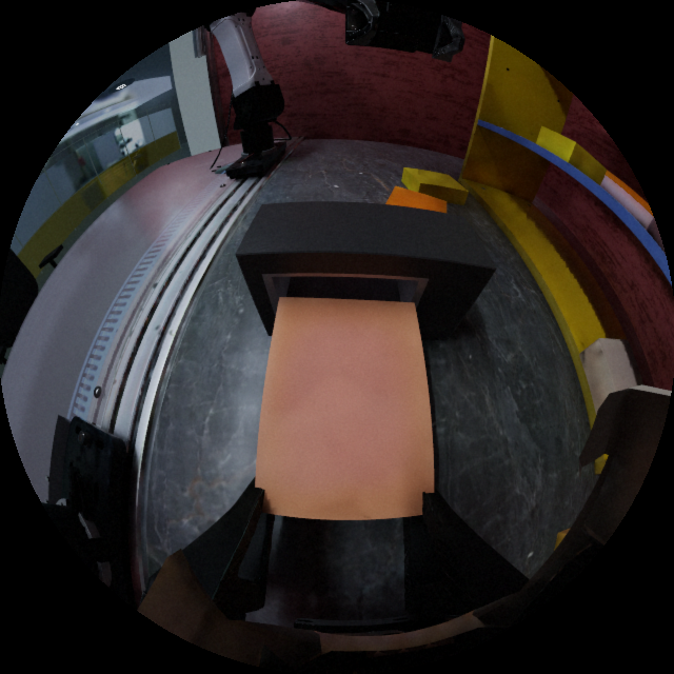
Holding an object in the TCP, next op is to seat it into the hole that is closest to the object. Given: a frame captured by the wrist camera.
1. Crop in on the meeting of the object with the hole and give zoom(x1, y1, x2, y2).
zoom(110, 190, 500, 580)
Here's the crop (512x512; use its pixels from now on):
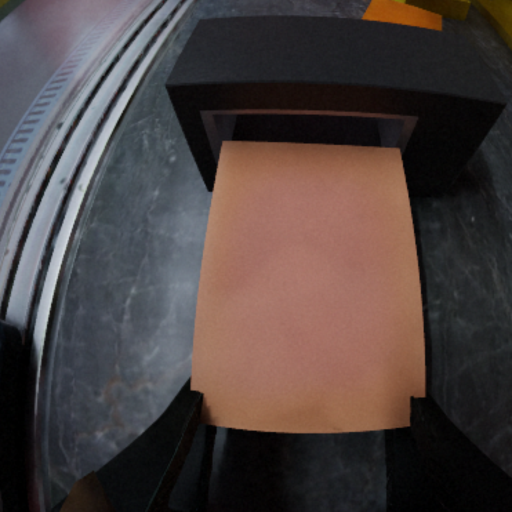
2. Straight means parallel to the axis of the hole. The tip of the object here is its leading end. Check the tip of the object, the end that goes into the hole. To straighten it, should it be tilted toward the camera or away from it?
Away from it
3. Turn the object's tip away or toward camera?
away
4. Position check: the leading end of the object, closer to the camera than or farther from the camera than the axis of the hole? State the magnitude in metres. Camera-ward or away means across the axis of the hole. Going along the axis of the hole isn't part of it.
farther, 0.0100 m
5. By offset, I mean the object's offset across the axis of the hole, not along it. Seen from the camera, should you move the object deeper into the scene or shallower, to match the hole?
Shallower
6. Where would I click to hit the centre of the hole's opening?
(308, 143)
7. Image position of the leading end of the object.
(310, 164)
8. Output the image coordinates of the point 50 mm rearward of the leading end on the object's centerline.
(308, 282)
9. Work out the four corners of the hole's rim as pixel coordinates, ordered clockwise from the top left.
(212, 113), (405, 119), (385, 169), (226, 165)
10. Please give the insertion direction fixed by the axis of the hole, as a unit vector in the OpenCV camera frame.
[0.02, -0.86, 0.52]
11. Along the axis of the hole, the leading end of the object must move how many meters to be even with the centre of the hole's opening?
0.0034 m
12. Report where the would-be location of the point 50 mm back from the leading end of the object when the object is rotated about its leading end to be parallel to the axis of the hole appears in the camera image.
(309, 280)
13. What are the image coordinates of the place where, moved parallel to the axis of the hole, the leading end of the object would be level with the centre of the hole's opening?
(310, 158)
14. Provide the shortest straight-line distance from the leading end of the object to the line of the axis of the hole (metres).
0.0100 m
